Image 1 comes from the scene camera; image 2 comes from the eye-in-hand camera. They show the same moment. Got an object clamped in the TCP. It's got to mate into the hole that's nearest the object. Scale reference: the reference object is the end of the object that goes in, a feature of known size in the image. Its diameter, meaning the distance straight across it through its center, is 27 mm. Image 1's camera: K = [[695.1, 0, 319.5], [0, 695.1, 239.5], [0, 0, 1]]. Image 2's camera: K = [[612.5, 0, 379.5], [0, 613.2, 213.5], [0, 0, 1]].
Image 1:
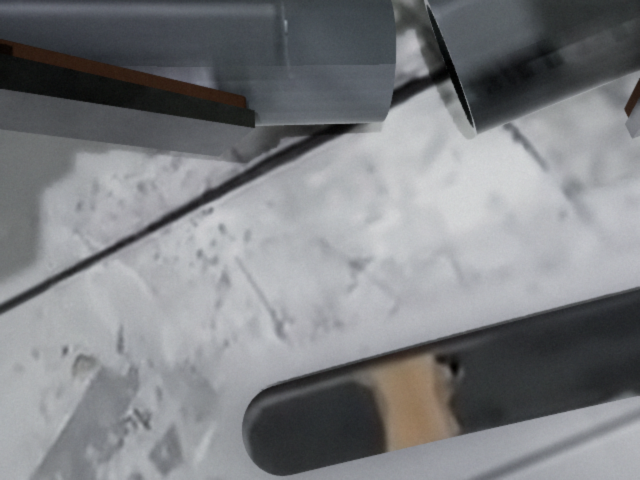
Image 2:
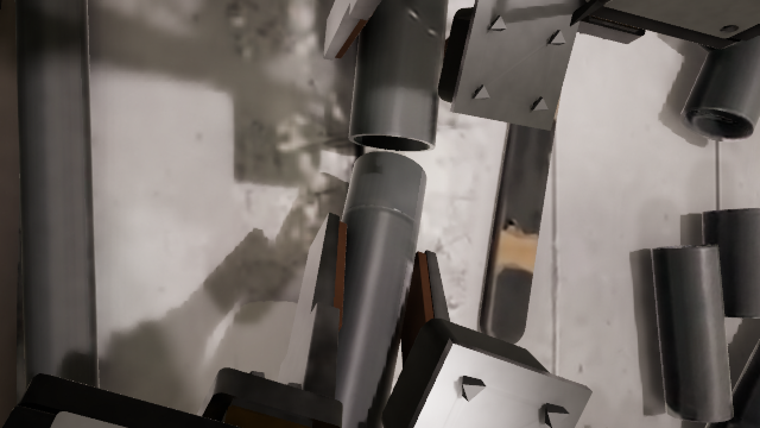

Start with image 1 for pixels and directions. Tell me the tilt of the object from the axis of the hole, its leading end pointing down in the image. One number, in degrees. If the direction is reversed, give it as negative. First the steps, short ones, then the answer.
Leading end at [382, 59]
50 mm back along its center line: [144, 56]
If it were straight, that would be at [180, 149]
The difference has a component of 93.4 px up in the image
At about 4.73 px/mm, that's 93.4 / 4.73 = 19.7 mm
Its rear end leans asin(19.7 / 50) = 23° that way, so its leading end points down in the image
=> 23

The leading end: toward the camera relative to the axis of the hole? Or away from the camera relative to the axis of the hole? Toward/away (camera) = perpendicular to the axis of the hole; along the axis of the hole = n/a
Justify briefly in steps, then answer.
Image 1: leading end at [382, 59], hole at [452, 66]
Image 2: leading end at [390, 174], hole at [391, 142]
Let g be the gap along the axis, d the offset away from image 1's camera, and s the offset downward in image 1
s ≈ -7.4 mm
In image 1 it looks 13.0 mm out along the axis: 1.0 g + 0.06 d = 13.0
In image 2 it looks 0.7 mm across the axis (right is positive): -0.72 d + 0.69 s = 0.7
Solving: g = 13.5 mm, d = -8.1 mm
=> toward

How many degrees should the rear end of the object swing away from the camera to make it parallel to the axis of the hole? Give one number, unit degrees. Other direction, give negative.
15
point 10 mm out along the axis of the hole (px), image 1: [410, 84]
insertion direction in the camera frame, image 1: [0.91, -0.36, -0.21]
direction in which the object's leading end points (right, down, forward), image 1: [0.99, -0.02, 0.12]
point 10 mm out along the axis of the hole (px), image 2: [389, 168]
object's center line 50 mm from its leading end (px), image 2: [361, 301]
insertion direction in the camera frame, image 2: [0.10, -0.99, 0.06]
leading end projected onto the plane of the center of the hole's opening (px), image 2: [394, 137]
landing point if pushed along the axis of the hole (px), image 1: [441, 32]

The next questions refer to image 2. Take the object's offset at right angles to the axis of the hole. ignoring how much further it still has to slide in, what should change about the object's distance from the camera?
make it farther

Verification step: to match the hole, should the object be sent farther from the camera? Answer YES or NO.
YES
